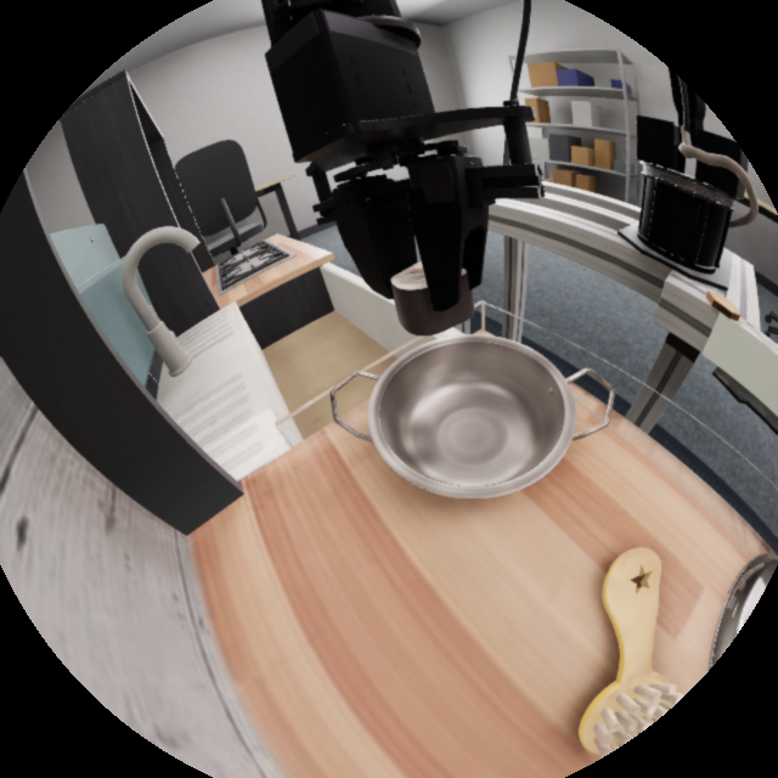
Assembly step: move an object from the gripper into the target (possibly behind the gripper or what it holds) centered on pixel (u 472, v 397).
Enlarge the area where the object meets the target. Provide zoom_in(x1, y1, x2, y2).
zoom_in(290, 140, 690, 540)
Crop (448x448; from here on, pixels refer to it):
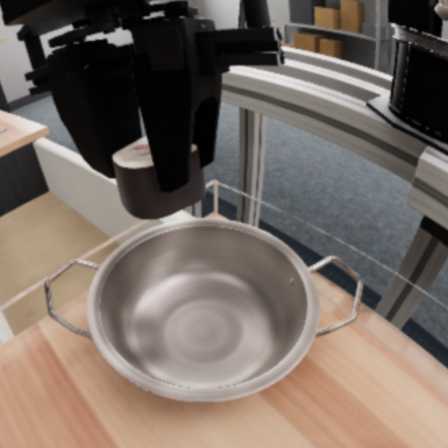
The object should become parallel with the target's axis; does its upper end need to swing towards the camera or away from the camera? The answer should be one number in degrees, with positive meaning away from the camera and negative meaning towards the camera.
-7
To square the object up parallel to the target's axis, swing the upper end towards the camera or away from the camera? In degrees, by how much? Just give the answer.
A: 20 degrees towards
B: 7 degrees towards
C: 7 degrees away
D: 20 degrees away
B
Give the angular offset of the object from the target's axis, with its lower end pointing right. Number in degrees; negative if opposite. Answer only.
2
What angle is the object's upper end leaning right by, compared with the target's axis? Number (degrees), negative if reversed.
-2
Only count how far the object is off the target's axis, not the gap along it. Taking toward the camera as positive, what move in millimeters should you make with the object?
21.2 mm
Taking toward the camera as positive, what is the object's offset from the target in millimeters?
-21.2 mm
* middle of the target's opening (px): (203, 288)
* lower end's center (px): (164, 198)
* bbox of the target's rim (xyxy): [99, 223, 307, 386]
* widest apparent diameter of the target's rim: 208 px
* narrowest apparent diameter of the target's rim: 163 px
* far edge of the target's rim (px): (196, 223)
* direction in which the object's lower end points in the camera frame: [0.23, 0.76, 0.60]
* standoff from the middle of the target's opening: 29.5 mm
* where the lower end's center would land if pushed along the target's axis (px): (170, 254)
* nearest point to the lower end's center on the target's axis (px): (203, 230)
